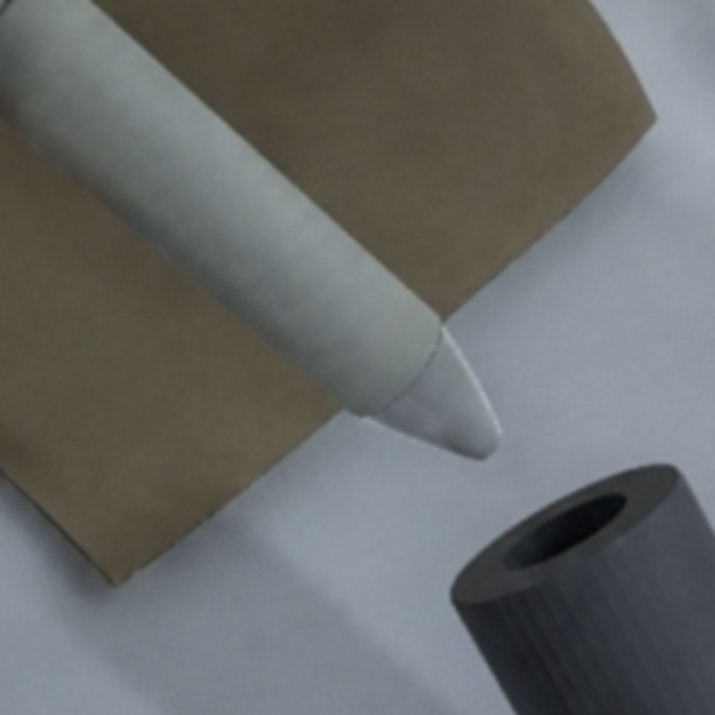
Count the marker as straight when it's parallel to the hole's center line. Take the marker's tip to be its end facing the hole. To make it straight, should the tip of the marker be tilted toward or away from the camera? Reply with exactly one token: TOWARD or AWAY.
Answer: TOWARD
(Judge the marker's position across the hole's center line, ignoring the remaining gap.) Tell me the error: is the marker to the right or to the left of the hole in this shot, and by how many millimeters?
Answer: To the left, 2.0 millimeters
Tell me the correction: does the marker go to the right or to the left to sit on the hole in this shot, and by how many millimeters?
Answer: To the right, 2.0 millimeters
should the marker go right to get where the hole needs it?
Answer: yes
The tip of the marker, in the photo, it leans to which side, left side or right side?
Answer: right
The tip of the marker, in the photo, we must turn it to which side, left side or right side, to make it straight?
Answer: left
